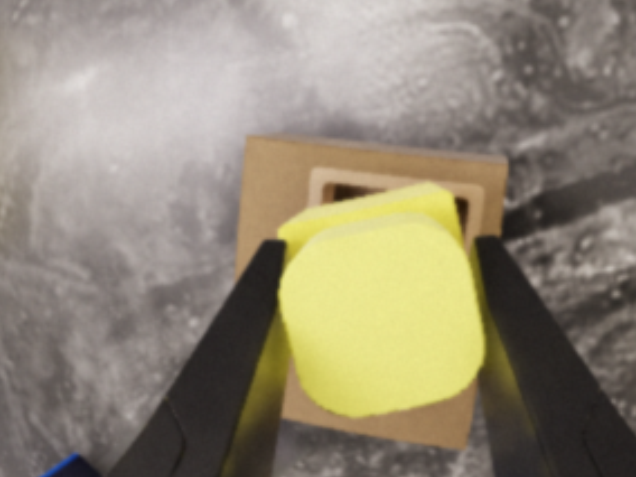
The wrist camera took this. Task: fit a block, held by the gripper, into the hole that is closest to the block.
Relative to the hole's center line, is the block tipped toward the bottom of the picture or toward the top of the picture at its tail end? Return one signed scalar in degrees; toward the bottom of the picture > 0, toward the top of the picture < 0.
-4

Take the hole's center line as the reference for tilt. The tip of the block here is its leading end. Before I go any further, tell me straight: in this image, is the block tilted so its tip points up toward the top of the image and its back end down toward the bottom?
No

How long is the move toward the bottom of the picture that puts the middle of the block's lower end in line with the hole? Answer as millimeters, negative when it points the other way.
1.9

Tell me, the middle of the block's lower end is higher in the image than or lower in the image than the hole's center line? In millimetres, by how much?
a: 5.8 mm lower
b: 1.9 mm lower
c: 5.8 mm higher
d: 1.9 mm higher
d

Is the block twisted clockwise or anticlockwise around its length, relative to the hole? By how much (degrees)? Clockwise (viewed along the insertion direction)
19° anticlockwise

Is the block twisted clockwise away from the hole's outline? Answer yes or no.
No

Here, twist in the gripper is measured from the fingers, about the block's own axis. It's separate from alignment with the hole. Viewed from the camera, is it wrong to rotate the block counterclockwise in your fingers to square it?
Yes

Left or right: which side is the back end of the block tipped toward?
Right

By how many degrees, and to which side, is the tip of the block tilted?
10° to the left

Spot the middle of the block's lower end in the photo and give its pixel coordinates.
[382, 260]

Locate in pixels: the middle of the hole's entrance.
[387, 262]

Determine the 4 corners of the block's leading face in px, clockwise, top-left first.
[302, 209], [433, 180], [461, 308], [331, 336]

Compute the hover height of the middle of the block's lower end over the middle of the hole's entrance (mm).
6.4

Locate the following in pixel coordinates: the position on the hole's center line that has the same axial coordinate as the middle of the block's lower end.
[382, 268]
